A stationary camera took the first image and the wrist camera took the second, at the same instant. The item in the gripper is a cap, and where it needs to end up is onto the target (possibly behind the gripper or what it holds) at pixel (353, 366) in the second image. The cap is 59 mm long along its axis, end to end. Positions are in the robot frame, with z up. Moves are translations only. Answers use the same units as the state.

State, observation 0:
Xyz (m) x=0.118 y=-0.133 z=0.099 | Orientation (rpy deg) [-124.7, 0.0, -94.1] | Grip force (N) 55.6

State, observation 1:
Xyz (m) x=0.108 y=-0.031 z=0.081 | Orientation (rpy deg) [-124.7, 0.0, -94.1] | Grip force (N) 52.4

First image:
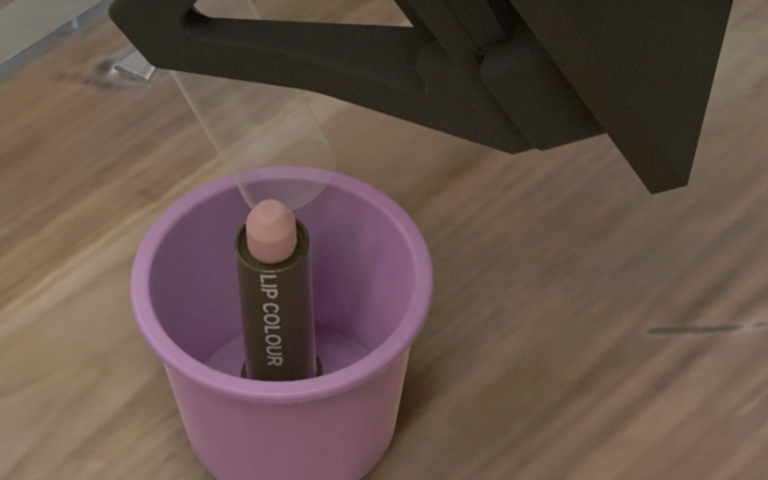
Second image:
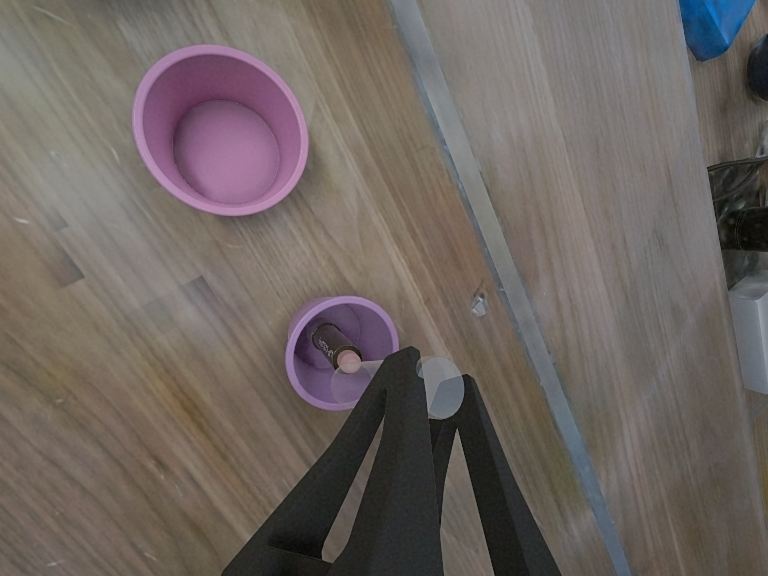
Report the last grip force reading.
52.4 N

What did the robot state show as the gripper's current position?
x=0.108 y=-0.031 z=0.081

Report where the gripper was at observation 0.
x=0.118 y=-0.133 z=0.099

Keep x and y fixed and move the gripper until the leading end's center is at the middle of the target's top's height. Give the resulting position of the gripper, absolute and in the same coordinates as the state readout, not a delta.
x=0.108 y=-0.031 z=0.068
